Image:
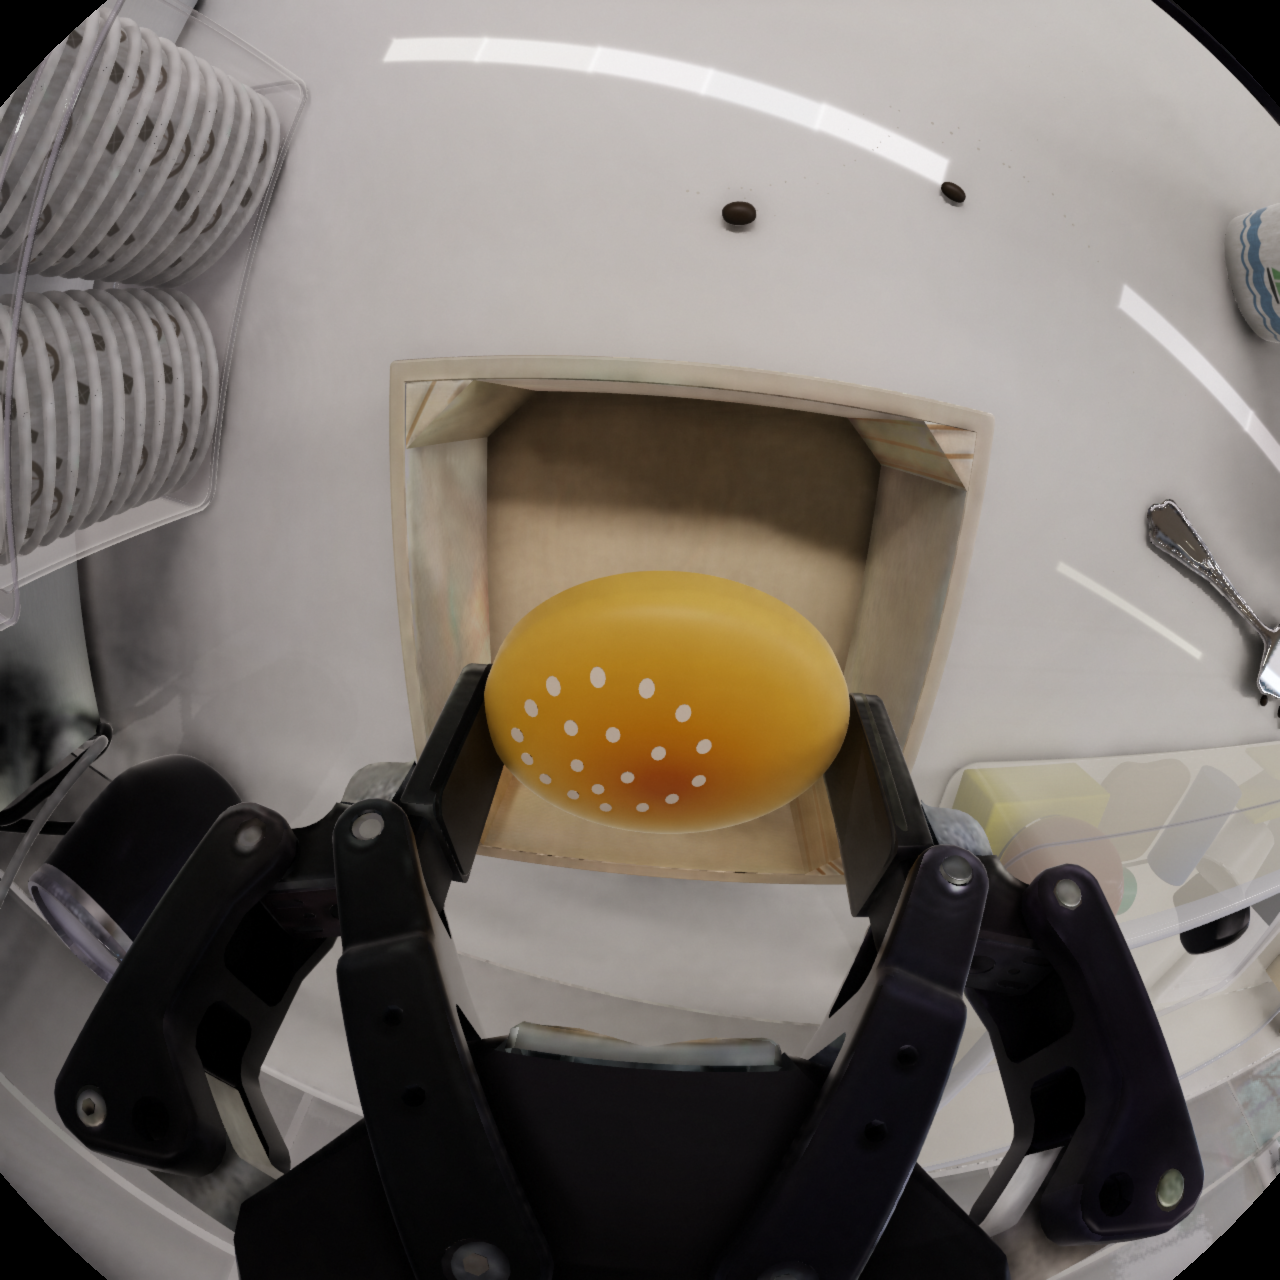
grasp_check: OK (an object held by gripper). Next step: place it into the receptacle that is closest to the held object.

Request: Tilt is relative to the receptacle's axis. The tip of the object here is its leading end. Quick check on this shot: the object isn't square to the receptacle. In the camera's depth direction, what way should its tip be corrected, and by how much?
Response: Away from the camera, 20.7°
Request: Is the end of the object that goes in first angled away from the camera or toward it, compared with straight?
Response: toward
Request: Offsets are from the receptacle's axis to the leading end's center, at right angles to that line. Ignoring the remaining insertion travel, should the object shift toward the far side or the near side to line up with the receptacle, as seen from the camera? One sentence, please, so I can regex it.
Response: It should shift toward the far side.
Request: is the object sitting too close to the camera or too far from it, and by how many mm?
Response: too close to the camera, 1.6 mm
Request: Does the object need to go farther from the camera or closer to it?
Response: Farther from the camera, by 1.6 mm.
